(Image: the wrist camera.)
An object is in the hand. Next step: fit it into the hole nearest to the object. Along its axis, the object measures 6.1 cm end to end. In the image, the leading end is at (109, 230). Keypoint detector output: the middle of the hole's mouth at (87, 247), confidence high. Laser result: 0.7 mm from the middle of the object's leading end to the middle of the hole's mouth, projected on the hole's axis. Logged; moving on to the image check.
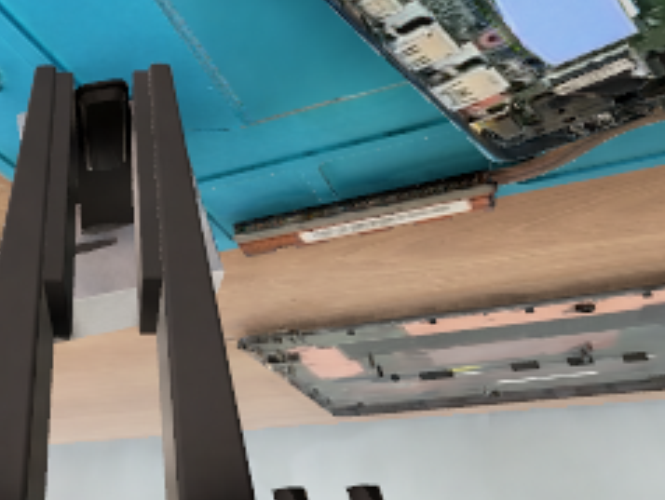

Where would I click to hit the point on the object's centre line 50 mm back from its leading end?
(104, 119)
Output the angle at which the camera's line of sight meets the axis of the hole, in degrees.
23°
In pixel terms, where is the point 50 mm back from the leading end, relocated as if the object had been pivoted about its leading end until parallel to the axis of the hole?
(109, 121)
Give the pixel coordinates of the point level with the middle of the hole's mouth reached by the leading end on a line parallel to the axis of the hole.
(109, 231)
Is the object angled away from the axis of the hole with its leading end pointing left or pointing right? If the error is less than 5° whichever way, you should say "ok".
ok
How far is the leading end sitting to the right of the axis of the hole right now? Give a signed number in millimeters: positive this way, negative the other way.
5.8
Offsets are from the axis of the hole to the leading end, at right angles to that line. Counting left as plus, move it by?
5.8 mm
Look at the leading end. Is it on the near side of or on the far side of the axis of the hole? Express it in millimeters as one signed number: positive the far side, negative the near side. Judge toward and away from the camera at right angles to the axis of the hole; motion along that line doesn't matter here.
3.9
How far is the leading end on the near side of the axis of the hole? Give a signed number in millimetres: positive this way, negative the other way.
-3.9
